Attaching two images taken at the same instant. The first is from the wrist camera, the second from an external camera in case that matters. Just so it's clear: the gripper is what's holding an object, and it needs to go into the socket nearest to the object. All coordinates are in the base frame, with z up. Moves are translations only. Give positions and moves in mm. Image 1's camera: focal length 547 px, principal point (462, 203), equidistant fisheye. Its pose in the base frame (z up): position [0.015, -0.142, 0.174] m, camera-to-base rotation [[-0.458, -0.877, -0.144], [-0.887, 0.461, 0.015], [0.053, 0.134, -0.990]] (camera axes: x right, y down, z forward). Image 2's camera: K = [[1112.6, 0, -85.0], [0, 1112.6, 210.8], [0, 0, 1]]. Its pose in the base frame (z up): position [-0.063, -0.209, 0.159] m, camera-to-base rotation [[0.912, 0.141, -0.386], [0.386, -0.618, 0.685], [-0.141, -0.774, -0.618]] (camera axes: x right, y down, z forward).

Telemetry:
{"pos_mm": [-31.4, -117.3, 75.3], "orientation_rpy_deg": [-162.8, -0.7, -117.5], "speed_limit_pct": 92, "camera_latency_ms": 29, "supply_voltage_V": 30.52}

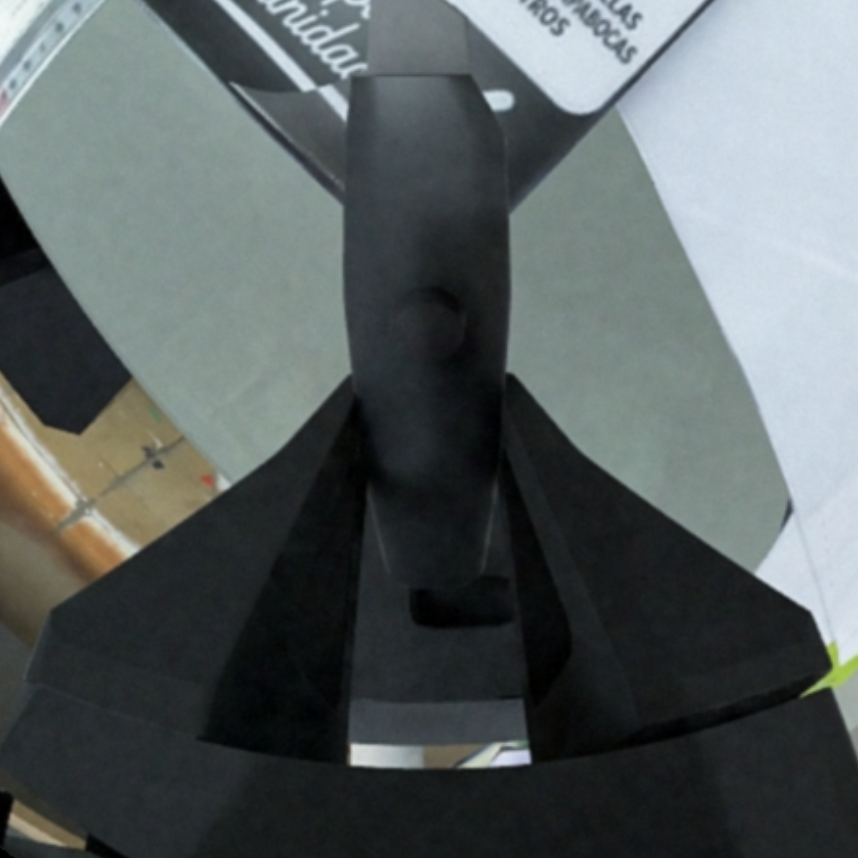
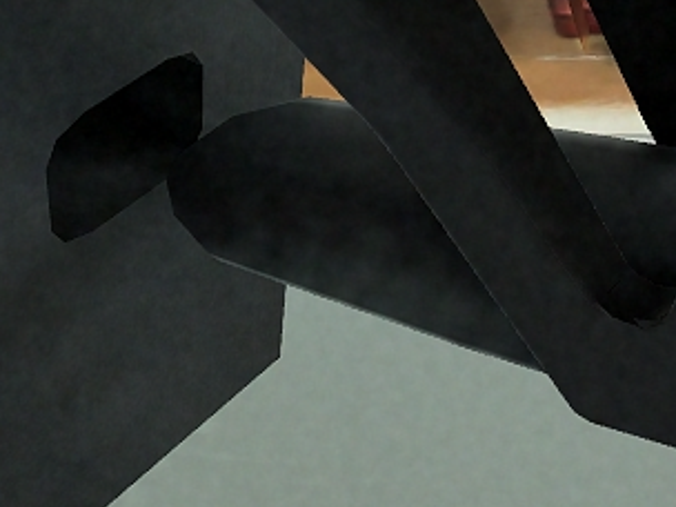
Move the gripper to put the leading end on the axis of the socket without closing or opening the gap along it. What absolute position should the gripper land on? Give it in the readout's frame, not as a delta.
[-34.9, -123.9, 78.8]
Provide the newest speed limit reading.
92%
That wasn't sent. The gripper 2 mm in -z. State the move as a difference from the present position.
[0.0, 0.0, -2.0]
